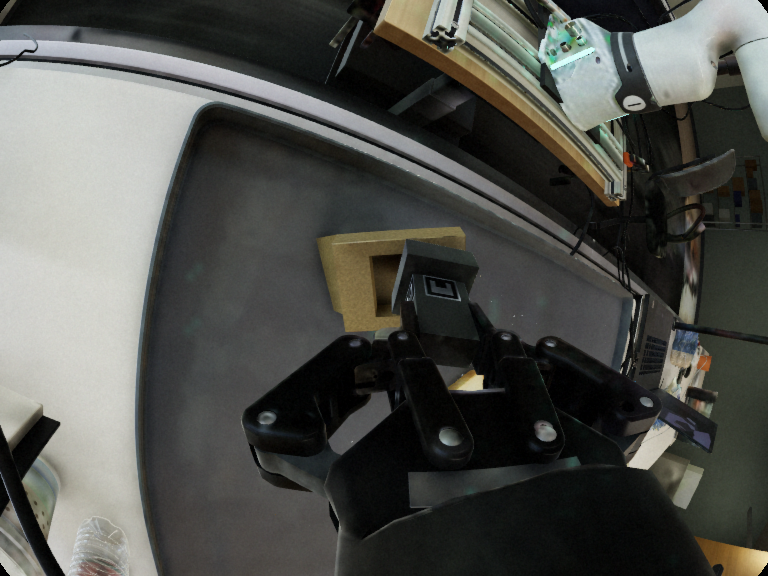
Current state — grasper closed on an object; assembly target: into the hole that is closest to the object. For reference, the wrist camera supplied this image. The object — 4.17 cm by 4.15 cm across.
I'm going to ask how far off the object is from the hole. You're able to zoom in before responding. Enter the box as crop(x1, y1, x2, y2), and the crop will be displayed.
crop(330, 180, 560, 410)
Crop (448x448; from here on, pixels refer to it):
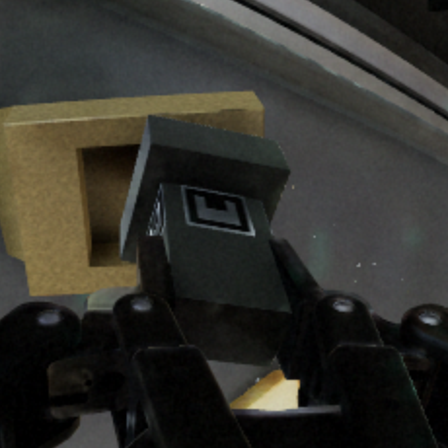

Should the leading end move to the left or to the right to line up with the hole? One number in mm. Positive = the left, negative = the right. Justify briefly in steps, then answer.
Leading end at (196, 184), hole at (148, 206)
Gap along the axis ≈ 6.6 mm
Pushed straight in, it lands at (195, 176)
Its miss has a component of 49.8 px to the right
Scale that way ≈ 3.02 px/mm
Offset = 49.8 / 3.02 = 16.5 mm
So: 16.5

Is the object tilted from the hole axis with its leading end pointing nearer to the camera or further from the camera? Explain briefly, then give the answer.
If it were straight, the object would be seen about 24° from end-on
It's seen about 32° from end-on
Its back end leans 32 - 24 = 8° further from the camera, so its leading end points nearer to the camera
So: Nearer

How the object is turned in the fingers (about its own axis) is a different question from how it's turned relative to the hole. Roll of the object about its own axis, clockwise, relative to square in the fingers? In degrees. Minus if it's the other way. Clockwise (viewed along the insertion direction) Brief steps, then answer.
Across its leading end, its midline runs from (133, 172) to (257, 195)
Square in the fingers, that would run from (131, 182) to (260, 186)
So it's rolled about 10° clockwise
So: 10

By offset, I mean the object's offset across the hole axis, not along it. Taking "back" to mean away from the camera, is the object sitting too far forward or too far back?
too far forward

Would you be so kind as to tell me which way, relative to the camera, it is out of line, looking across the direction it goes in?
Toward the camera

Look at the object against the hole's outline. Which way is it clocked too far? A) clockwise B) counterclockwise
A

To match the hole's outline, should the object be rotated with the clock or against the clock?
against

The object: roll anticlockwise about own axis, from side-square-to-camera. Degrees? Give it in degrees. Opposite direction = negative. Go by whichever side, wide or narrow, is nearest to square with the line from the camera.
-25
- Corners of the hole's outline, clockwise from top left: (75, 148), (214, 139), (215, 260), (88, 267)
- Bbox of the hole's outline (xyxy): [75, 139, 215, 267]
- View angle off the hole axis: 25°
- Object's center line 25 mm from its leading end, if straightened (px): (204, 219)
